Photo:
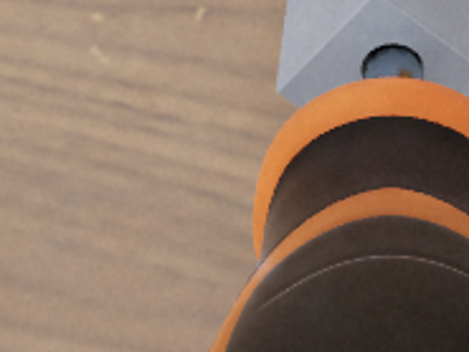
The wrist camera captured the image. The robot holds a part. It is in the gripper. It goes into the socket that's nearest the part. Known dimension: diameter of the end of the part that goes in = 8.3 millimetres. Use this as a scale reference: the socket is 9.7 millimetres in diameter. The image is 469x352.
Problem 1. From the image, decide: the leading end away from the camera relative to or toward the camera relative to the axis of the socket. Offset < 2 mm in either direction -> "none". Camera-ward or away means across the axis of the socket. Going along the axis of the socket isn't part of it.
none
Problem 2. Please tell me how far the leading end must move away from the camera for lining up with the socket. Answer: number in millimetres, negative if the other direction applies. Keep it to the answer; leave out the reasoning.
0.2
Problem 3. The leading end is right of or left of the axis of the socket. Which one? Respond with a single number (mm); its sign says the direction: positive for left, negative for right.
-0.1
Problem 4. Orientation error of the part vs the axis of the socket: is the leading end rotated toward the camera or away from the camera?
Away
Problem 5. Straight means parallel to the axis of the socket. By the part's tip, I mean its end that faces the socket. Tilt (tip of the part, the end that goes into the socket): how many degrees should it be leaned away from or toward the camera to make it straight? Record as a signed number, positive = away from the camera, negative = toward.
-16°
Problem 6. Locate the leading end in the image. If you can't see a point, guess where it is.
(393, 73)
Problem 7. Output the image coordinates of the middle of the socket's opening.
(392, 70)
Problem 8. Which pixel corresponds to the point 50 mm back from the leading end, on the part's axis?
(393, 205)
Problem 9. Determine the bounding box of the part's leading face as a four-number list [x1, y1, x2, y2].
[366, 47, 420, 98]
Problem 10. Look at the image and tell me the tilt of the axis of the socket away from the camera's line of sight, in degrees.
34°
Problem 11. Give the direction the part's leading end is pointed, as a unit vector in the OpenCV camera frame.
[0.05, -0.33, 0.94]
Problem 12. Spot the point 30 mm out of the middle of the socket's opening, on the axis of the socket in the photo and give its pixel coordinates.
(392, 194)
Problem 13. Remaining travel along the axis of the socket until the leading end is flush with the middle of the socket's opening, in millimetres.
1.1 mm
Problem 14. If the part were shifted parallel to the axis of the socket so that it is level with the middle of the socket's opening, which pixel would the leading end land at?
(393, 69)
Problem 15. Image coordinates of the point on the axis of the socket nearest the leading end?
(392, 74)
